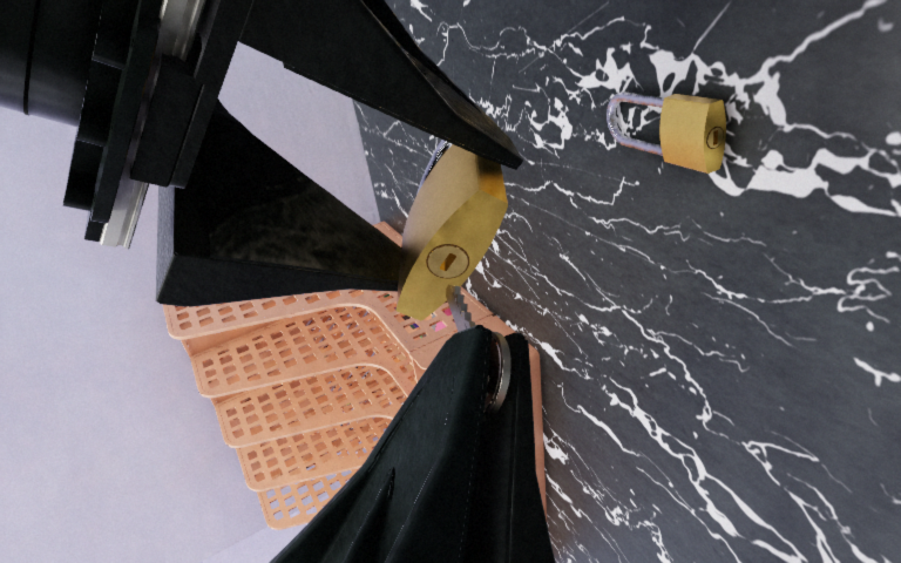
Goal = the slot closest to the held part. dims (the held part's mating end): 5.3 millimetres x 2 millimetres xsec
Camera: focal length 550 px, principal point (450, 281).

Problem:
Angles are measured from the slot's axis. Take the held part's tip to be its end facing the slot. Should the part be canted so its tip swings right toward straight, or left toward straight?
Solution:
Right

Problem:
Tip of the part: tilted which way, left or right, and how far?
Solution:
12° to the left

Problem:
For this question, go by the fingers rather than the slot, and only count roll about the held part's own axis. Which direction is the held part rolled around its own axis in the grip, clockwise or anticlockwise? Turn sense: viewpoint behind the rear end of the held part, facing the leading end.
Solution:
Anticlockwise

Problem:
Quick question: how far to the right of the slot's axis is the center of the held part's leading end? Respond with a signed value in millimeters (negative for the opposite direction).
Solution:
0.3

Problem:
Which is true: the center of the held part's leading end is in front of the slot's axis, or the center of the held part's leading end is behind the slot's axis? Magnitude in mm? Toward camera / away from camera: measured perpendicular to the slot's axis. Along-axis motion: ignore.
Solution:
In front, 0.5 mm

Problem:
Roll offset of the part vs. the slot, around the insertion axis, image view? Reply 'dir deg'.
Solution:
ccw 10

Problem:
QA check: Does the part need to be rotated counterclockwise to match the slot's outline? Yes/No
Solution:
No

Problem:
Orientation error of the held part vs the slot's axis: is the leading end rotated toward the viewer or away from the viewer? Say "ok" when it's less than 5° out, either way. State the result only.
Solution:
ok

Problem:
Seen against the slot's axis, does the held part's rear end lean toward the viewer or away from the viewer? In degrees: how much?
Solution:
Toward, 4°

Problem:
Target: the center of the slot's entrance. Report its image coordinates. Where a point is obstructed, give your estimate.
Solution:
(447, 262)

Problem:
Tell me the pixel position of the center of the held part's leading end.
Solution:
(449, 287)

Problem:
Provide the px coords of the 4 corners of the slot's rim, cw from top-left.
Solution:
(449, 252), (457, 255), (446, 271), (438, 268)

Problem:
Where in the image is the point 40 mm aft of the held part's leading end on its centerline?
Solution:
(493, 401)

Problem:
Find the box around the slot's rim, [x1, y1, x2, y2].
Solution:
[438, 252, 457, 271]

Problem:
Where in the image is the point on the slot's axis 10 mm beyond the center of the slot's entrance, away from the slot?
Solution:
(448, 285)

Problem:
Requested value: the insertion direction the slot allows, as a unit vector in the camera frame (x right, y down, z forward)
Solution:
[-0.02, -0.63, 0.77]

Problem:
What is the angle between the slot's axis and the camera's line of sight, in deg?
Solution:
37°

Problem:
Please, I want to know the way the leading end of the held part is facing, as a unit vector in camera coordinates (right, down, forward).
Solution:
[-0.22, -0.56, 0.80]

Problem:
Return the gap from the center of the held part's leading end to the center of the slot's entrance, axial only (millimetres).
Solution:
11.3 mm

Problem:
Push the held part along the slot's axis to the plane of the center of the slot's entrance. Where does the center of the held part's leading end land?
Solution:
(449, 260)

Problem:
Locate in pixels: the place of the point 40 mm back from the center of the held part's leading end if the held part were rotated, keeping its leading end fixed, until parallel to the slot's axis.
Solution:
(453, 414)
